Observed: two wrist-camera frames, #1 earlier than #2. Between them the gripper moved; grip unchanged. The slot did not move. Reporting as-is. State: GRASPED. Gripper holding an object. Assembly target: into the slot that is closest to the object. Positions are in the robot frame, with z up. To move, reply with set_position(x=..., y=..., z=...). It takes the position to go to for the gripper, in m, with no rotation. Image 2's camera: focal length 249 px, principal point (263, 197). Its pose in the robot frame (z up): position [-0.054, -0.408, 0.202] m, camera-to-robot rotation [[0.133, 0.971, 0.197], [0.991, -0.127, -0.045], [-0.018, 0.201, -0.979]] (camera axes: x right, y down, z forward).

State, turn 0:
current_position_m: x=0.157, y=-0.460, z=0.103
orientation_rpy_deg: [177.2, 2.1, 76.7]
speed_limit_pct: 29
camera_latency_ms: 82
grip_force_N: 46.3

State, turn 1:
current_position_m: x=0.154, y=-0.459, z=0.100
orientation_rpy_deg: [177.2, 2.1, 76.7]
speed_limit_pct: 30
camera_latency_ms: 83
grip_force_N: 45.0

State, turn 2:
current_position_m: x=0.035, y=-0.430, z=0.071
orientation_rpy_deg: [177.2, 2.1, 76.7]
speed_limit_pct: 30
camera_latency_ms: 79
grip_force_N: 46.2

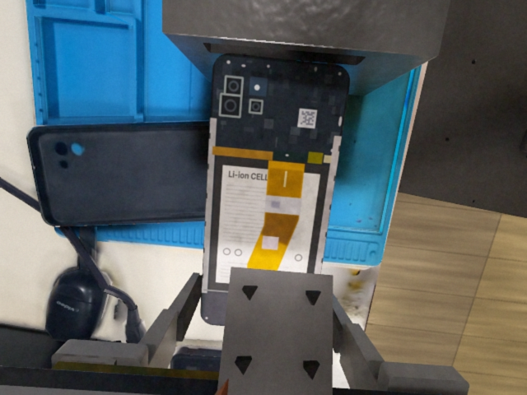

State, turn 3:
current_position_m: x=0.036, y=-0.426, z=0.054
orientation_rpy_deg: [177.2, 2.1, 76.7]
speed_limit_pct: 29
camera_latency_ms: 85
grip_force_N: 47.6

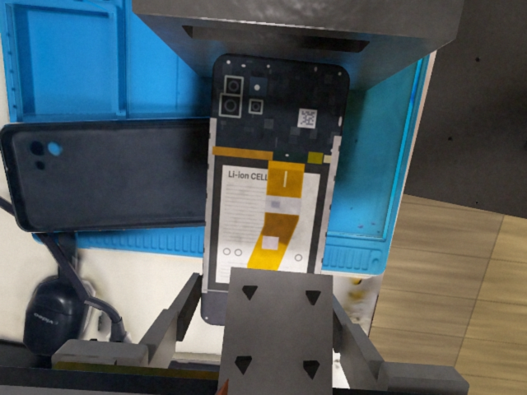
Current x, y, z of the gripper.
x=0.036, y=-0.426, z=0.054

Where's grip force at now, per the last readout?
47.6 N

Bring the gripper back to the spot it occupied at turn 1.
set_position(x=0.154, y=-0.459, z=0.100)
